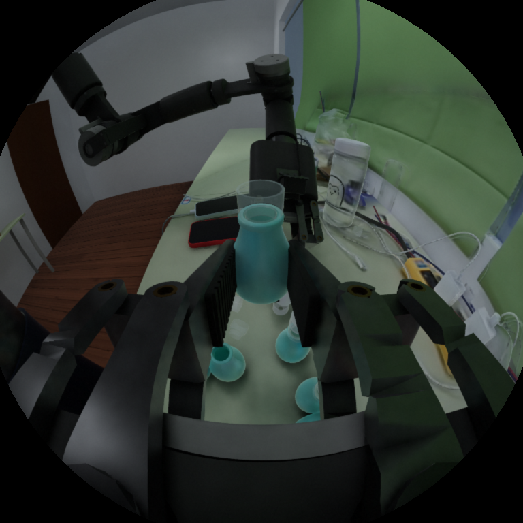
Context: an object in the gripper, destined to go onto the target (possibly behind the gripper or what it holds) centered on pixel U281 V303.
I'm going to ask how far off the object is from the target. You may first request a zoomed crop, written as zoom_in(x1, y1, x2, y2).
zoom_in(230, 250, 330, 350)
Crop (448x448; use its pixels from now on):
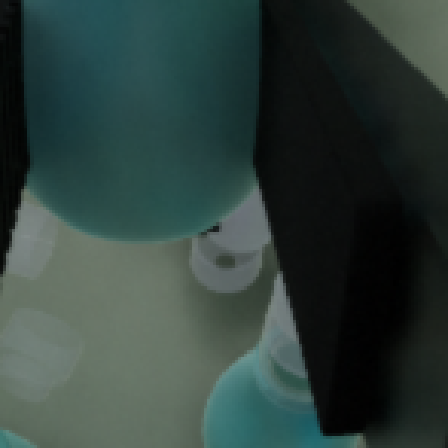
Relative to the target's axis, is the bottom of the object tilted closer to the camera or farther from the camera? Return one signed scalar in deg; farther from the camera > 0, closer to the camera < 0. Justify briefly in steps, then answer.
Bottom at (239, 221)
10 mm back along its center line: (245, 199)
If it were straight, that would be at (243, 198)
The difference has a component of 0.7 px closer to the camera
At about 3.16 px/mm, that's 0.7 / 3.16 = 0.2 mm
Its back end leans asin(0.2 / 10) = 1° that way, so its bottom points farther from the camera
Final answer: 1
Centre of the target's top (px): (228, 241)
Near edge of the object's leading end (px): (235, 252)
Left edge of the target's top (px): (193, 236)
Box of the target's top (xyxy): [193, 213, 263, 271]
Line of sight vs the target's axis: 33°
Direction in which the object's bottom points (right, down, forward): [-0.05, 0.69, 0.72]
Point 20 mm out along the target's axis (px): (234, 198)
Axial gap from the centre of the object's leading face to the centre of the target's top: 10.5 mm
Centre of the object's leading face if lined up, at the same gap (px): (231, 219)
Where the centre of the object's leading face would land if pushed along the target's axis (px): (236, 242)
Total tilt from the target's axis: 4°
